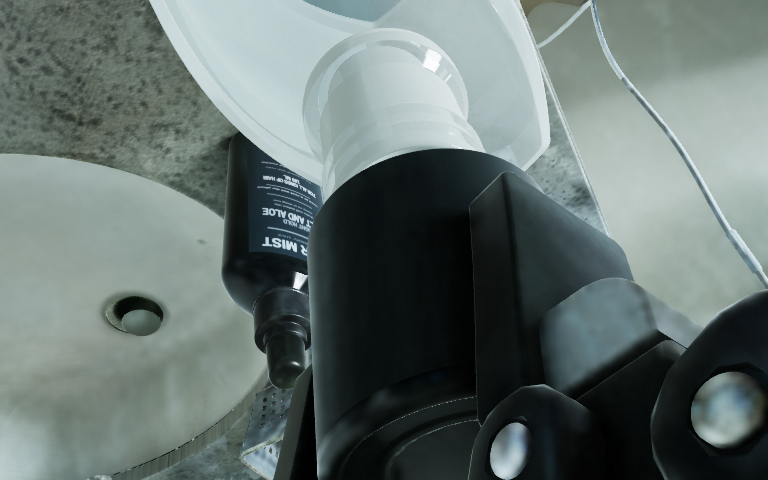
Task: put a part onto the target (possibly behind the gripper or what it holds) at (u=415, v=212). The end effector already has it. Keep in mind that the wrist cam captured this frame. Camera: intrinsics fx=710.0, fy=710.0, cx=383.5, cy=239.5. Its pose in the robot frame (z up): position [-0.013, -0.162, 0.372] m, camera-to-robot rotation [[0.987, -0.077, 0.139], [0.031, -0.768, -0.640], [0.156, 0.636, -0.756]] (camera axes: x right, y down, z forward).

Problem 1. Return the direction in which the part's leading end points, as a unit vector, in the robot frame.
[0.06, 0.09, -0.99]

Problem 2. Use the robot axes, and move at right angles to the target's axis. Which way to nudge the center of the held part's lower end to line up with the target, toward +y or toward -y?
-y

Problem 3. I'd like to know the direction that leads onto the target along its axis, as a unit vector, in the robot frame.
[0.00, 0.00, -1.00]

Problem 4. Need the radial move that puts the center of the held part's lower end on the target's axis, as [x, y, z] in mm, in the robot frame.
[3.1, -12.5, 0.0]

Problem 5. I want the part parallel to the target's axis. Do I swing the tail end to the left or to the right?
Right

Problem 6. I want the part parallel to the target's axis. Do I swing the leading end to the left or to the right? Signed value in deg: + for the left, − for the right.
5

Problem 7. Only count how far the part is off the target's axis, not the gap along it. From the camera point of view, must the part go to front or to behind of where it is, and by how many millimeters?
To behind, 12.9 mm

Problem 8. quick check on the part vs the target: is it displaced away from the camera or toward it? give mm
toward the camera, 12.9 mm

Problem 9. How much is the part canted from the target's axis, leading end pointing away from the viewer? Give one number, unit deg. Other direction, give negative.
-4

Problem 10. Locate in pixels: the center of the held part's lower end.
(429, 245)

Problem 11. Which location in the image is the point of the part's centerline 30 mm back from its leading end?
(460, 400)

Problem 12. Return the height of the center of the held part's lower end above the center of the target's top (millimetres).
24.9 mm

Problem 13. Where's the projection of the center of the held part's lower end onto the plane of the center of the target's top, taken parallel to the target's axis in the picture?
(403, 162)

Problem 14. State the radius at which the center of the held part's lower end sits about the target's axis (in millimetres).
12.9 mm
